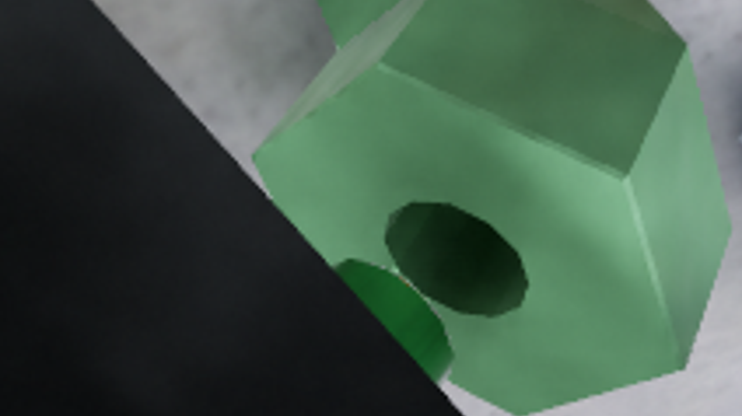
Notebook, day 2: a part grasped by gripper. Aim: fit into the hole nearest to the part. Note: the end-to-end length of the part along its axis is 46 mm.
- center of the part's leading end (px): [395, 313]
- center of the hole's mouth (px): [454, 260]
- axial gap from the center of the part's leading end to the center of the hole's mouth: 18 mm
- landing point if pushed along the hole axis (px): [463, 199]
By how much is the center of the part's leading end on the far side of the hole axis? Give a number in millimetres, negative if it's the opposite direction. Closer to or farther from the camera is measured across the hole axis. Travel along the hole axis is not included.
-11
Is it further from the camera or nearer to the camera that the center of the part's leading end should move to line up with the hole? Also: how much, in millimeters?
further, 11 mm
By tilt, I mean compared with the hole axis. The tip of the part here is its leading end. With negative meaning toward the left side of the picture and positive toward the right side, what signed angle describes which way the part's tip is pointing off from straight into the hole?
+9°
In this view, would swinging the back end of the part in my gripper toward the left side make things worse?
Yes
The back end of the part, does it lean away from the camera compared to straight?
Yes
